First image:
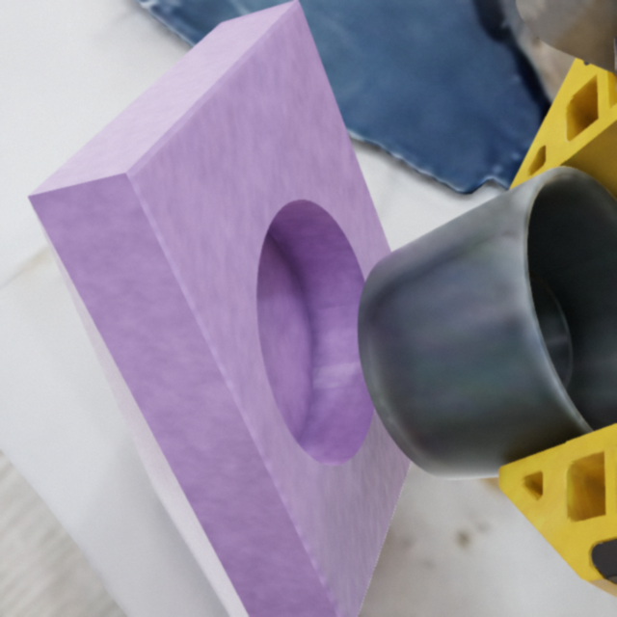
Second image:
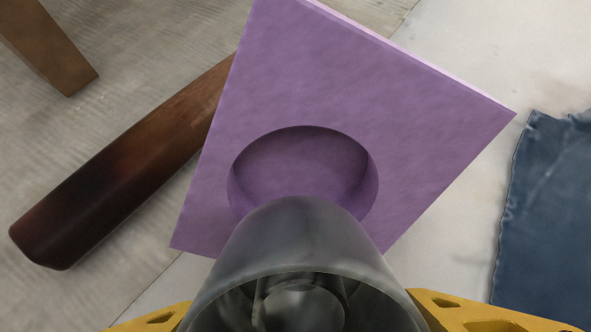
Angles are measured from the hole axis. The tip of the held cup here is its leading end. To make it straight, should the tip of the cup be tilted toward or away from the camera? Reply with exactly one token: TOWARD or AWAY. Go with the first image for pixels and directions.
TOWARD
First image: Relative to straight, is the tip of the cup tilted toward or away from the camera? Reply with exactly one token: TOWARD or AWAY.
AWAY
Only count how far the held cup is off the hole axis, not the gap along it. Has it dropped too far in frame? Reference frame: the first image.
Yes
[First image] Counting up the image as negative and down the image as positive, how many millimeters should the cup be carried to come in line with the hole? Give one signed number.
-10.1 mm
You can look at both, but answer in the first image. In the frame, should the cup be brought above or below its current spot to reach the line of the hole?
Above
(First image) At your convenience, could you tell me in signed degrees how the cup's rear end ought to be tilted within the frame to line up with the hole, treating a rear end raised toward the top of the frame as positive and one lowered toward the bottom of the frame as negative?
-8°
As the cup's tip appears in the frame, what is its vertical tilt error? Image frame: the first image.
Tip tilted down
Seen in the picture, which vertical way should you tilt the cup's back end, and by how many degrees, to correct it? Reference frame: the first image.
Down, 8°
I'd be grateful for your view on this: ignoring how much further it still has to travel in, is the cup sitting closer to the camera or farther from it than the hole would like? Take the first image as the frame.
farther
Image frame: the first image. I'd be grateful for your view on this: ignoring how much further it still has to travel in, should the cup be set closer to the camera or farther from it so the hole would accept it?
closer
